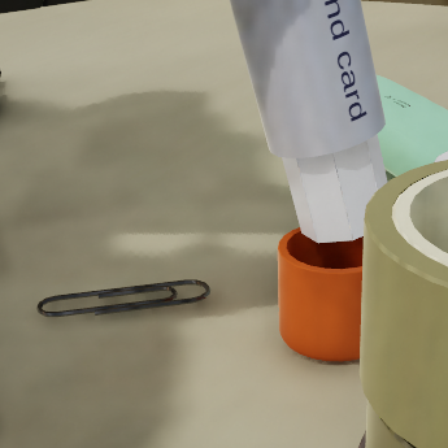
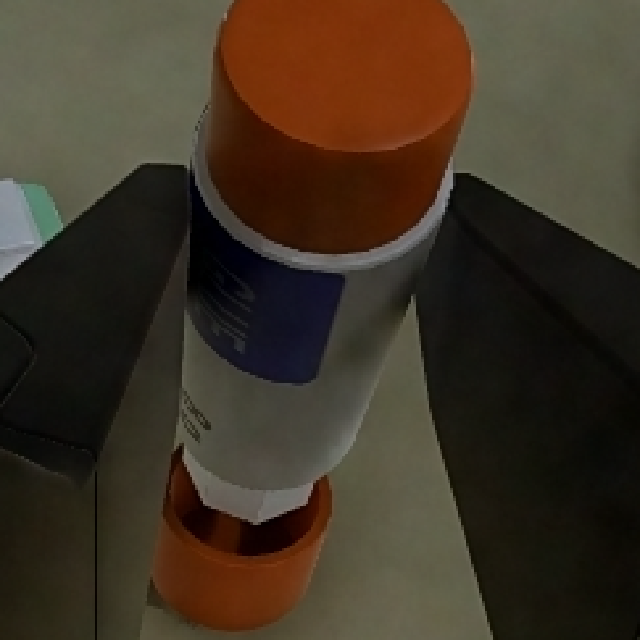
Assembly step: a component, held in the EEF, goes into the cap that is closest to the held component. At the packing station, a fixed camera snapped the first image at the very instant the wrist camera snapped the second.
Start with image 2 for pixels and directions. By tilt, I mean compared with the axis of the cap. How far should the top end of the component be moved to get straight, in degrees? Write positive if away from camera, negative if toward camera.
+13°

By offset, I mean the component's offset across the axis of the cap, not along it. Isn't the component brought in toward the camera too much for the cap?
No

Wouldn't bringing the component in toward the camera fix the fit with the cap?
Yes

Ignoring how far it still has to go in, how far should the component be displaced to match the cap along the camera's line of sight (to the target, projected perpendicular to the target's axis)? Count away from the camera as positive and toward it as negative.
-2.0 mm
